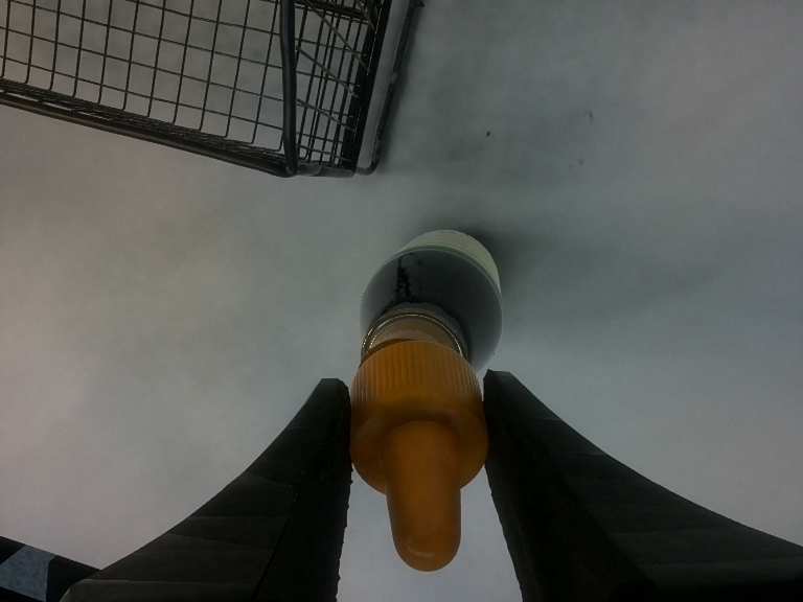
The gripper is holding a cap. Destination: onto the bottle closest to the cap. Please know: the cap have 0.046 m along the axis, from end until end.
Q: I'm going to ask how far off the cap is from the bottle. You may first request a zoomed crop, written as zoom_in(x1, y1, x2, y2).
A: zoom_in(210, 212, 600, 602)
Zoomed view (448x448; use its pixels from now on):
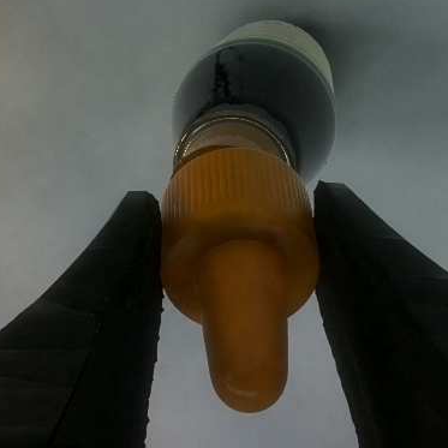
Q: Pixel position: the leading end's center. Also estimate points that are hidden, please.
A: (235, 210)
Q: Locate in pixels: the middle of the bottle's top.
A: (222, 198)
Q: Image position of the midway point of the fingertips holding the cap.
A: (237, 226)
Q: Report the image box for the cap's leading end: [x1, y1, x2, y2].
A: [160, 145, 308, 268]
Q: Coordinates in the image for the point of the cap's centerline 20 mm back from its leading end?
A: (240, 275)
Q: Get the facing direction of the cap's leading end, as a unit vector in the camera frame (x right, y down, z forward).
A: [-0.03, -0.43, 0.90]
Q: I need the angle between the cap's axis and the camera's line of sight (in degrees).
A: 35.8
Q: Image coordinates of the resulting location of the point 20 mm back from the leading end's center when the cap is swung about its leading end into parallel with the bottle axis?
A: (221, 253)
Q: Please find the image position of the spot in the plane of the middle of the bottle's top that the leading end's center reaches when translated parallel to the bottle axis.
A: (239, 197)
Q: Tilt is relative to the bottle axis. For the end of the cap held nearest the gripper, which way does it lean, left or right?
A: right
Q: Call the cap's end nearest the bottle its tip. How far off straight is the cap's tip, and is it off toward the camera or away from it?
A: 9.3°, toward the camera
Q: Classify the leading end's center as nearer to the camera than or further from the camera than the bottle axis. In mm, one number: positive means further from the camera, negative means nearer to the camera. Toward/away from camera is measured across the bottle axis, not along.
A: -1.8
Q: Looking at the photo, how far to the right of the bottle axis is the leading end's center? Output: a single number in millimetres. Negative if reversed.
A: 3.5
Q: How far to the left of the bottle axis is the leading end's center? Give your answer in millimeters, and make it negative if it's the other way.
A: -3.5
